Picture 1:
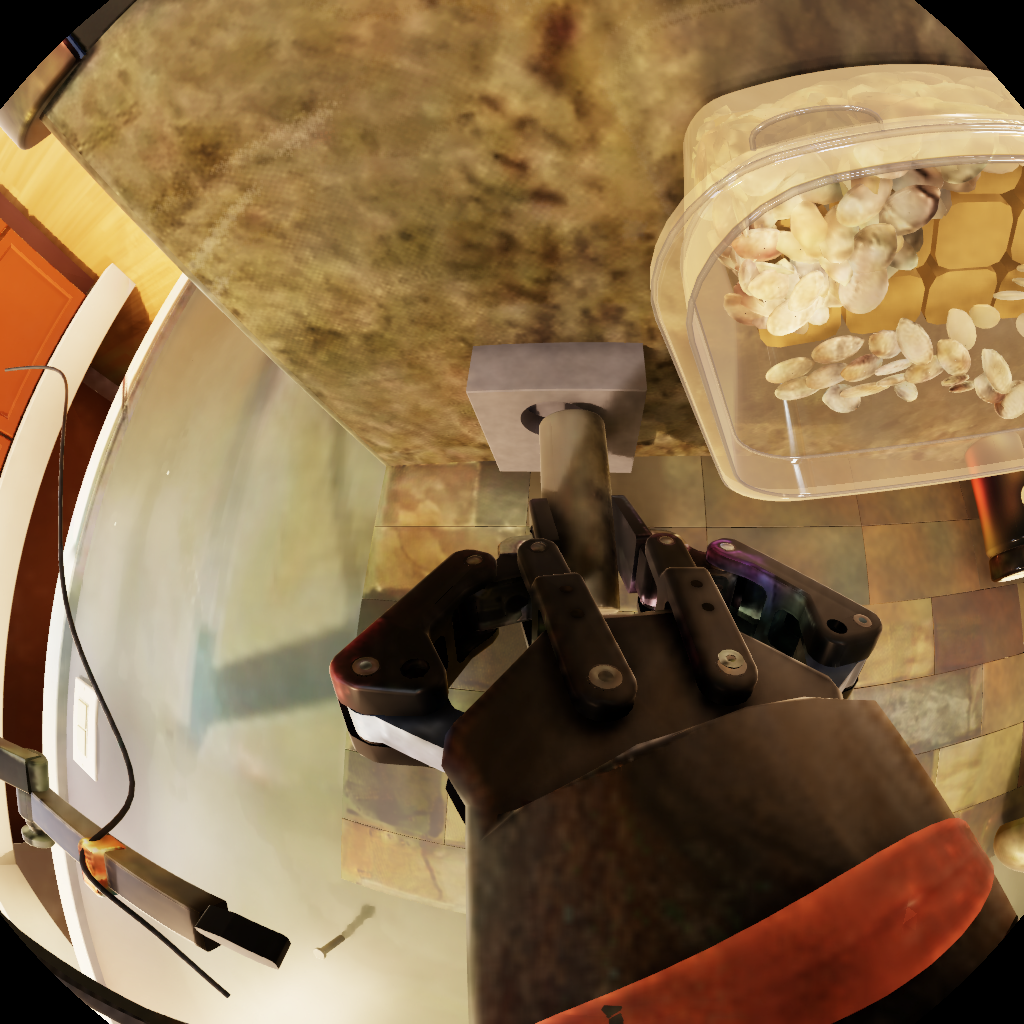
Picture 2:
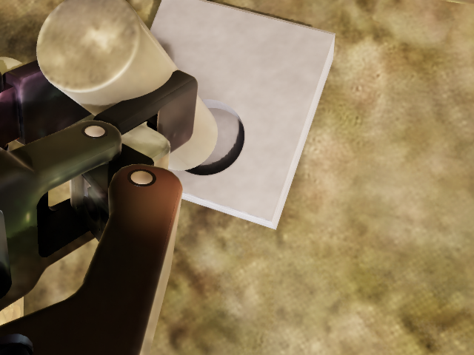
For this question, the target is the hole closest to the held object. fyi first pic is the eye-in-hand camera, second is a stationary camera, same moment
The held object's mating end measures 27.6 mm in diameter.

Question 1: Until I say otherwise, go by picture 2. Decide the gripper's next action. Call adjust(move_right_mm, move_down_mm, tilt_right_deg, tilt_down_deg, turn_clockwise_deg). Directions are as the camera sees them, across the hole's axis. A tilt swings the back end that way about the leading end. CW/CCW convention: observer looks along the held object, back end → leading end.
adjust(7.7, -0.5, 5, 2, 0)
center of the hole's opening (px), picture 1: x=555, y=420
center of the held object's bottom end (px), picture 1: x=571, y=425
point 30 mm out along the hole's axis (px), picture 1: x=552, y=484
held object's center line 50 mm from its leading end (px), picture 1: x=579, y=540
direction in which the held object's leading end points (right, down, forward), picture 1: [-0.01, -0.94, 0.34]
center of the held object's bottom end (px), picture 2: x=182, y=135
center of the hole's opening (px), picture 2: x=205, y=136
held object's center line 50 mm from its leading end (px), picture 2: x=130, y=84
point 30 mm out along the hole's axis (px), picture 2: x=187, y=111
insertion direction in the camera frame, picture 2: [0.13, 0.21, 0.97]
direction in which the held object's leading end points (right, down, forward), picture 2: [0.21, 0.23, 0.95]
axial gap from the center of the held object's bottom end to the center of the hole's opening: 4.3 mm
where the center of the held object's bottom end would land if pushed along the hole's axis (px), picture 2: x=185, y=138
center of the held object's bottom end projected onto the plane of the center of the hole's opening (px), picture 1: x=571, y=416
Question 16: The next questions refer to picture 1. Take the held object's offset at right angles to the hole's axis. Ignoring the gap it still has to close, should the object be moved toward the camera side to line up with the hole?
No
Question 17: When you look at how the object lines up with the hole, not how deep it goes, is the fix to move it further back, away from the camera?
Yes
